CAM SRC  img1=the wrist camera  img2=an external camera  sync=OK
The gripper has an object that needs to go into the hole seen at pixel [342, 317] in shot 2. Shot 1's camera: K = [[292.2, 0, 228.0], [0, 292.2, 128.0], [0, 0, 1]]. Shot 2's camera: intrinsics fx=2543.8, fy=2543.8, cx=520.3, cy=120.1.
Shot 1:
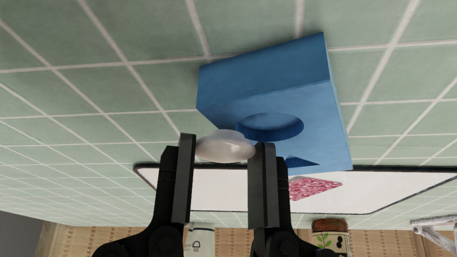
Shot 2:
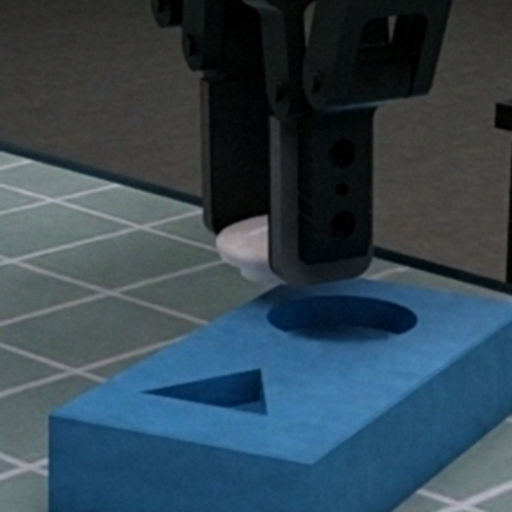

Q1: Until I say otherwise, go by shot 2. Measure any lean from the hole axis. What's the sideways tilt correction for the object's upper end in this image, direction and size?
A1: Right, 2°
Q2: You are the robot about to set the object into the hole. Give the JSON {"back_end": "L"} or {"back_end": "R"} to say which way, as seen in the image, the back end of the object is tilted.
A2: {"back_end": "L"}
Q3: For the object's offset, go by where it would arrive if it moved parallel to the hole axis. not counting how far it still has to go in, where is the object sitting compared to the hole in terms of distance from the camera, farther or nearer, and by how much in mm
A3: farther, 17.2 mm
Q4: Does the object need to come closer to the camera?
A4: Yes.
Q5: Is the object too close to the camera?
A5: No.
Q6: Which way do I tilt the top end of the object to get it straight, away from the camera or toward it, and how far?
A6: Away from the camera, 2 degrees
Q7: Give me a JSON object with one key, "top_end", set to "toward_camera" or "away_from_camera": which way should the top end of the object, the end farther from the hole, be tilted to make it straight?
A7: {"top_end": "away_from_camera"}
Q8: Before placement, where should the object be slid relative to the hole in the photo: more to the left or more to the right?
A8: It should be slid more to the right.
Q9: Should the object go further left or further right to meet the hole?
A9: right
